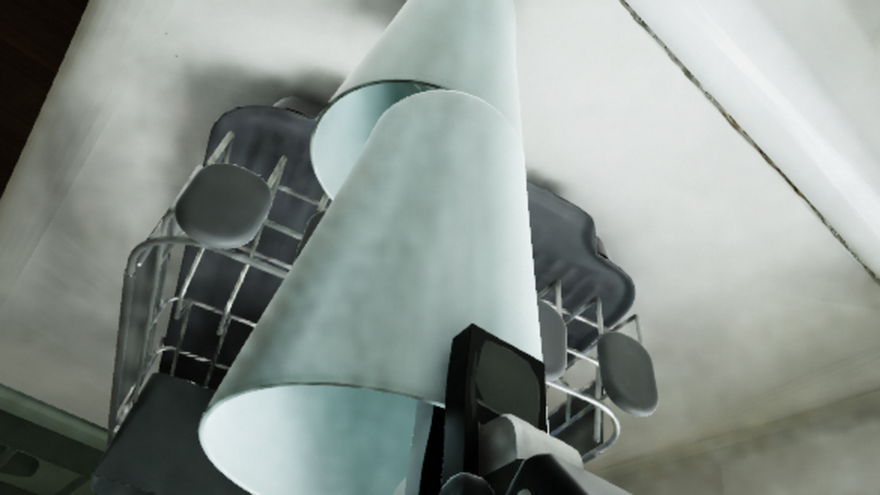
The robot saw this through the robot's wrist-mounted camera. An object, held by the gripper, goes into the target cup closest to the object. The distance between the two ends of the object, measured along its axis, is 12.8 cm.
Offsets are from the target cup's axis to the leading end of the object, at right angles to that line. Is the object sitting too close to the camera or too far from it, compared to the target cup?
Too close
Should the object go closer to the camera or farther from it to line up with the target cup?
Farther
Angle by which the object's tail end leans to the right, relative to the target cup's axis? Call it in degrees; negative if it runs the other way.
1
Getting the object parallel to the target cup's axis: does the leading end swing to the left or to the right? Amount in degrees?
Right, 1 deg
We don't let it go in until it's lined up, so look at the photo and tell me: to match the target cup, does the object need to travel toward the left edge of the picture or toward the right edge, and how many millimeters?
Toward the left edge, 10 mm
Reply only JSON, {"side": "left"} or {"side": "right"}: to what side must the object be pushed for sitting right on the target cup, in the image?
{"side": "left"}
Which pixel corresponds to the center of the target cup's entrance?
(416, 173)
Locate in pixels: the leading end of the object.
(449, 151)
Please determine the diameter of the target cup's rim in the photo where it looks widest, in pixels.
211 px
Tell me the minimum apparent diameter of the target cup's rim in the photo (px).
155 px
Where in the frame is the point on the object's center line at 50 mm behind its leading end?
(425, 249)
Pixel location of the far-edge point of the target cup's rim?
(398, 240)
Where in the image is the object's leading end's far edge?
(433, 202)
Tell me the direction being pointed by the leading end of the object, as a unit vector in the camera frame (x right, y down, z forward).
[0.12, -0.75, 0.65]
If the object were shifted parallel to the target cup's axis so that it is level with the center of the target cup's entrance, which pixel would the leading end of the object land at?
(453, 135)
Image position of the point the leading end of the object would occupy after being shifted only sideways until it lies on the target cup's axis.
(411, 188)
